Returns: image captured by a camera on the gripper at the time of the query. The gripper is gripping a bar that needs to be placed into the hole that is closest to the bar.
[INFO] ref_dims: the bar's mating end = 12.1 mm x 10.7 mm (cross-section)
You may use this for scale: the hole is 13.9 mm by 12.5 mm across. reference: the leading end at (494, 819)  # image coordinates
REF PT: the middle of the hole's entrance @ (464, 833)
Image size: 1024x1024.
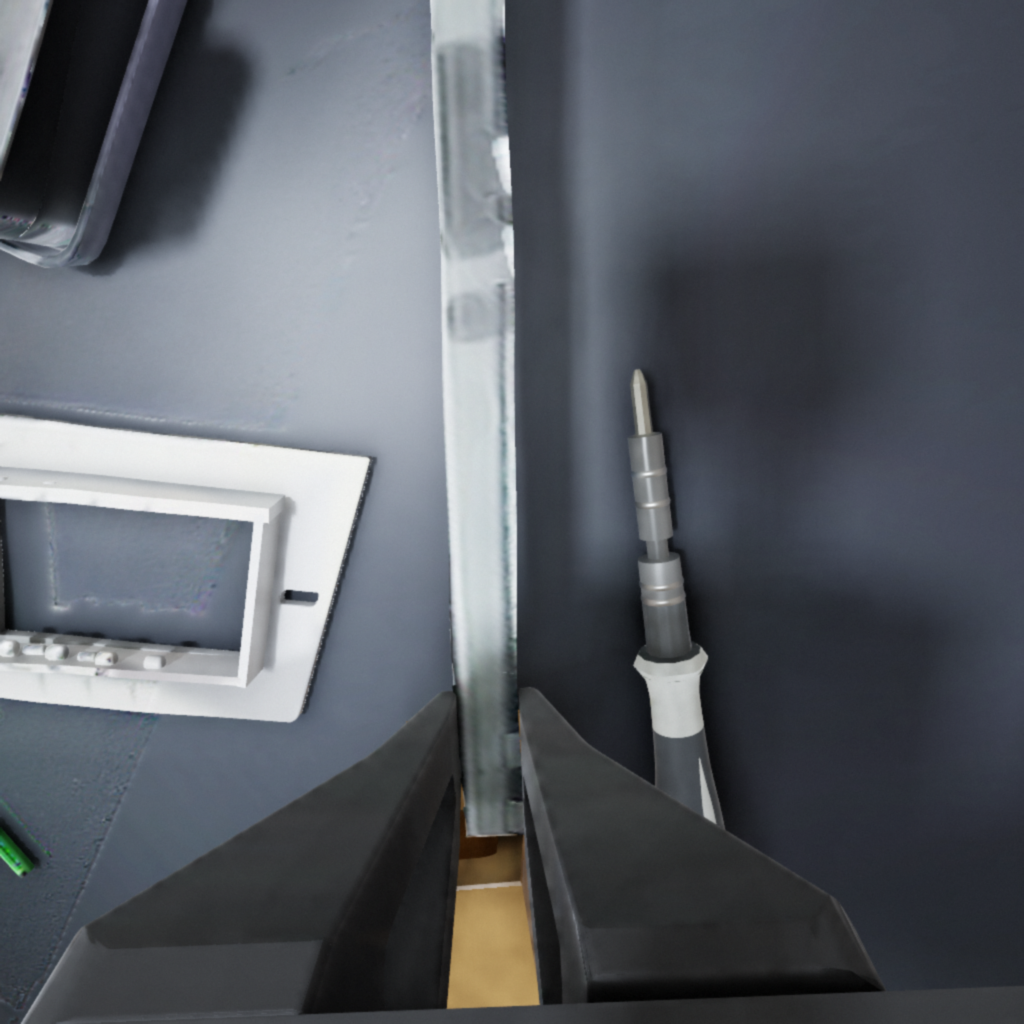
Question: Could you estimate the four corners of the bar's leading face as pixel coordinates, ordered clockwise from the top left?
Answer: (466, 802), (521, 799), (525, 838), (464, 841)
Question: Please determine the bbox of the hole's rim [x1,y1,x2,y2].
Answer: [423, 806, 501, 862]
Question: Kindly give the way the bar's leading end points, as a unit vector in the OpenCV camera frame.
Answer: [0.03, 0.99, 0.15]
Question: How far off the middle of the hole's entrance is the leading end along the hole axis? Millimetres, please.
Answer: 1.8 mm
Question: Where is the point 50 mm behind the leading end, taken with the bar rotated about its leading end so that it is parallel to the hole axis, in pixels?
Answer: (450, 553)
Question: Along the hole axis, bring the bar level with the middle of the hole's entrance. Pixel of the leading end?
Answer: (496, 828)
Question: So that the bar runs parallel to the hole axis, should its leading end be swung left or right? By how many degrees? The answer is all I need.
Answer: right, 7°
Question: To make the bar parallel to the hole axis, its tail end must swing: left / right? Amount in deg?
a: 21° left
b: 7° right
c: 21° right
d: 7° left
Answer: d
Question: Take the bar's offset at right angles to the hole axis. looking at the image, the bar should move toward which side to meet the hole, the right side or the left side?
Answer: the left side
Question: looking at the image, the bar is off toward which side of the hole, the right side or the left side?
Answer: the right side
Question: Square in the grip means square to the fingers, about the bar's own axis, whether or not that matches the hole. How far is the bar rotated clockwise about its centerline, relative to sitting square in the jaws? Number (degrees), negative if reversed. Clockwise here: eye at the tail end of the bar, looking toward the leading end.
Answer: -2
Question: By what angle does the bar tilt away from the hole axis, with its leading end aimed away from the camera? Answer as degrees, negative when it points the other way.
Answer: -3
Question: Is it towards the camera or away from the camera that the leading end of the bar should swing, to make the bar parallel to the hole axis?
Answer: away
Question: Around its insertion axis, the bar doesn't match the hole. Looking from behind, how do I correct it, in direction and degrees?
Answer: Clockwise by 6°
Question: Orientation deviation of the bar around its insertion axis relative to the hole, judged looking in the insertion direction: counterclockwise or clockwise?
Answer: counterclockwise
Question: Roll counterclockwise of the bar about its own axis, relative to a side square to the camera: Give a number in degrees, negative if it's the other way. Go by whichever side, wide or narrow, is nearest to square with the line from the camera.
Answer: -1
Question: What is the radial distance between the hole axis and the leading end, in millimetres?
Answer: 5.7 mm
